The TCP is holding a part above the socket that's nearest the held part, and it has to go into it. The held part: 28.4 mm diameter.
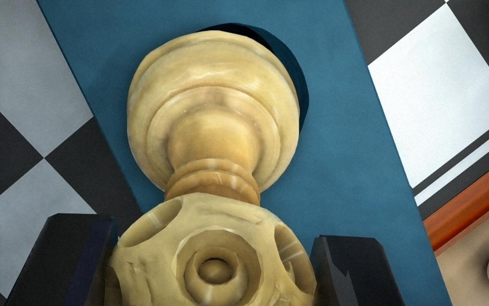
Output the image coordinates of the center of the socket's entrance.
(231, 102)
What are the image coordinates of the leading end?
(212, 111)
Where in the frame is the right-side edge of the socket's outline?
(309, 101)
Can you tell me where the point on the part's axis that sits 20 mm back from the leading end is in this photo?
(210, 177)
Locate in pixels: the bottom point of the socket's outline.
(232, 178)
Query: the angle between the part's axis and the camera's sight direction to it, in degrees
26.5°
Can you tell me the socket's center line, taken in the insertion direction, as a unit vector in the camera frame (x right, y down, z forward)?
[-0.08, -0.23, 0.97]
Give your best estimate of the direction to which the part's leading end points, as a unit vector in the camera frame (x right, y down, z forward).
[-0.04, -0.51, 0.86]
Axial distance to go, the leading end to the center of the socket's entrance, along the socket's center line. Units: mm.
Unclear from nearly end-on: probably 11 to 22 mm. A look from the side would help.
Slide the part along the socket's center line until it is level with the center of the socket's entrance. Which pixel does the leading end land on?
(211, 100)
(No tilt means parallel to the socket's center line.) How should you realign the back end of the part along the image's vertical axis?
Tilt it up
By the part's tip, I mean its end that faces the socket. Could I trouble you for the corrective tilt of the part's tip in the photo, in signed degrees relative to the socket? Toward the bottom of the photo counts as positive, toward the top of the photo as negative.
+17.5°
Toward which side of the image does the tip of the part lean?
Right
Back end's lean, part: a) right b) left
b
